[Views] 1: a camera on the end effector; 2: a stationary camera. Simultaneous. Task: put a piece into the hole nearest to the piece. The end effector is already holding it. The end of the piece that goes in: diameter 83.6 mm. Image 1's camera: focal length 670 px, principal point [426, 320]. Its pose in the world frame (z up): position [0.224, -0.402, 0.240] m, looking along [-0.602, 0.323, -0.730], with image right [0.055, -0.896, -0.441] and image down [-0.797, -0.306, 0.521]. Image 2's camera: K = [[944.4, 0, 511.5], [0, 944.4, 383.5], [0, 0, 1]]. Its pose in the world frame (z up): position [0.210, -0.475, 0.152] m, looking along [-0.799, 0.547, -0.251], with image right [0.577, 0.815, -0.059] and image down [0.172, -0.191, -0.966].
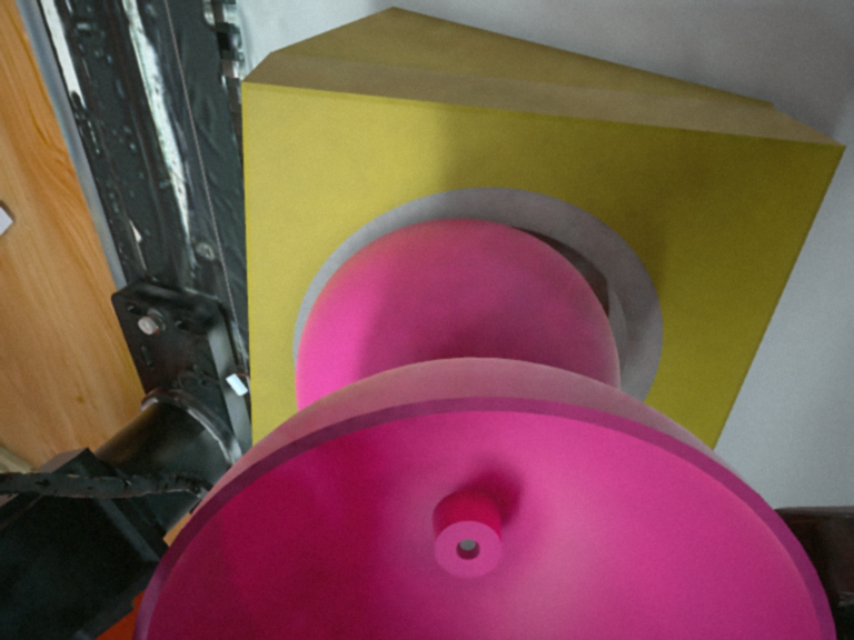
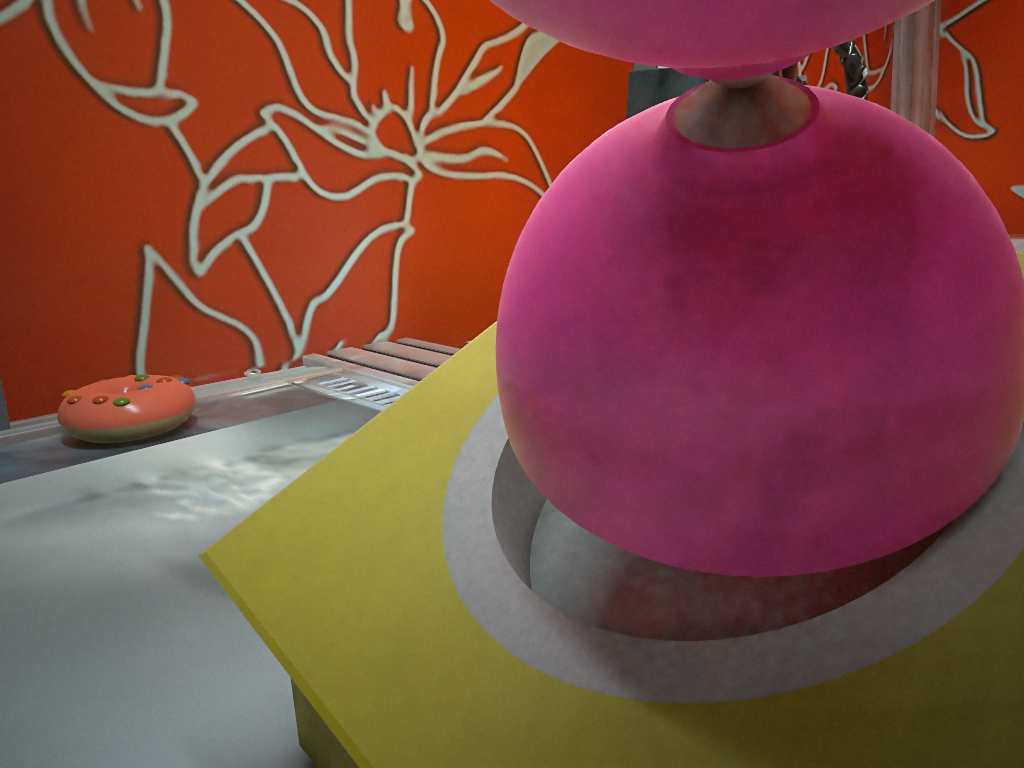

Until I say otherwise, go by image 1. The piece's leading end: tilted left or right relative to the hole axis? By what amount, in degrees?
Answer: 0°
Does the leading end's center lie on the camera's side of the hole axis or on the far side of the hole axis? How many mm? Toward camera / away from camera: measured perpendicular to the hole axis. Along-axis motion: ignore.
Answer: Camera's side, 5 mm
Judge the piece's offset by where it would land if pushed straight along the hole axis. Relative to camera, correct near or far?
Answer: Far
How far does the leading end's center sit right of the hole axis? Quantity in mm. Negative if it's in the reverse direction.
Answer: -7
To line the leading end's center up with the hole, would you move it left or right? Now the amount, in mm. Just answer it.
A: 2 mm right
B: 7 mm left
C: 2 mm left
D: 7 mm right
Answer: D
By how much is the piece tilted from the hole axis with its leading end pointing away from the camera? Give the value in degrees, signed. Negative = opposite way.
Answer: 13
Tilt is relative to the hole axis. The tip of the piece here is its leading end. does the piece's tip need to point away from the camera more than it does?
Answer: no
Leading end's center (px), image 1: [455, 373]
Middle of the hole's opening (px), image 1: [478, 362]
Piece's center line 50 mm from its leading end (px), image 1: [463, 473]
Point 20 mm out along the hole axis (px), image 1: [485, 406]
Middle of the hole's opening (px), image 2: [716, 435]
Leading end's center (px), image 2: [746, 365]
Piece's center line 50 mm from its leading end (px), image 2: [740, 93]
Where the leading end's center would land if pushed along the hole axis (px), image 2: [761, 414]
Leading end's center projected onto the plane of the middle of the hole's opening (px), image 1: [453, 350]
